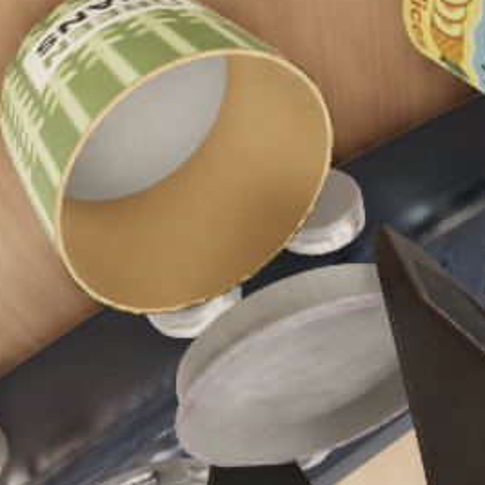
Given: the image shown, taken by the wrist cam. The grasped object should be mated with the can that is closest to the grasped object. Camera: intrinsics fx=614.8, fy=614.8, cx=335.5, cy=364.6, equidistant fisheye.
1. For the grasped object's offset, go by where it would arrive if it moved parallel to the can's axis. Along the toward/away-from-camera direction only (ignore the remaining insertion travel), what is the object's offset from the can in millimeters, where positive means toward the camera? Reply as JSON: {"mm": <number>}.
{"mm": -31}
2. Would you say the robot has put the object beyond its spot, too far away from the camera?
Yes
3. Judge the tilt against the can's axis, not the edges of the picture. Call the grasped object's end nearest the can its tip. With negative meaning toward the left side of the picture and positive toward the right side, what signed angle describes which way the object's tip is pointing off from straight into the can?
+14°
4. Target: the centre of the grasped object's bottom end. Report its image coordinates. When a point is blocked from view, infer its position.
(306,355)
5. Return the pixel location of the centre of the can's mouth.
(204,193)
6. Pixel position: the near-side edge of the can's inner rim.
(126,94)
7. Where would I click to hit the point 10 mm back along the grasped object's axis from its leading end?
(322,392)
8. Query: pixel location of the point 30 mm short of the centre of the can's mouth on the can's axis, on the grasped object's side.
(283,285)
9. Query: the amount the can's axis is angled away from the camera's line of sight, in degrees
44
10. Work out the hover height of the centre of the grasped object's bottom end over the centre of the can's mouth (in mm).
26
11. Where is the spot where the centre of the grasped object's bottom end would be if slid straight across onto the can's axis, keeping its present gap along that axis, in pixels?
(271,271)
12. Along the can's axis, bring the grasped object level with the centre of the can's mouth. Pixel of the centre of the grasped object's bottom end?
(246,281)
